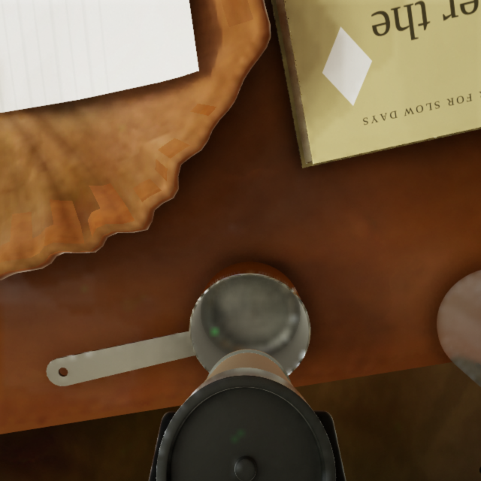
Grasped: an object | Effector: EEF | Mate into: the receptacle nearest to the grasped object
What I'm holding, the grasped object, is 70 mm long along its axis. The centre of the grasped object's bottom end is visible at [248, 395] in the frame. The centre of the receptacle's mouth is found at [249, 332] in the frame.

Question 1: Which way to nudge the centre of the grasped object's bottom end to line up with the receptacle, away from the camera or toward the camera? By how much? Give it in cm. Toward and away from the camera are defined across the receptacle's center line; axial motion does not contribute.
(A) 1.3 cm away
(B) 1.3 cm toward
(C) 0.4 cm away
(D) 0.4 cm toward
B
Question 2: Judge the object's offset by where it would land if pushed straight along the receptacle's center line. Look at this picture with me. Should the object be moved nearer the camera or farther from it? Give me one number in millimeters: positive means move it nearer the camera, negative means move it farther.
+13 mm
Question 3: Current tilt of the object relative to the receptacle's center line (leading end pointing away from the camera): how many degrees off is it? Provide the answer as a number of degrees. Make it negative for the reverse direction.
23
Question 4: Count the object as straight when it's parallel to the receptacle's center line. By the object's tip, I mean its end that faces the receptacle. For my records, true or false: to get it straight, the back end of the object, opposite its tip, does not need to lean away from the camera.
False
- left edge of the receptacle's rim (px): [190, 329]
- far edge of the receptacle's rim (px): [247, 386]
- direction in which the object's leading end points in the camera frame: [0.03, 0.25, 0.97]
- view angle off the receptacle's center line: 24°
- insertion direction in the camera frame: [0.04, -0.16, 0.99]
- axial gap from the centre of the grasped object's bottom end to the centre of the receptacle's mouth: 2.7 cm
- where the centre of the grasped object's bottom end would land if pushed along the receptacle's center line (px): [249, 359]
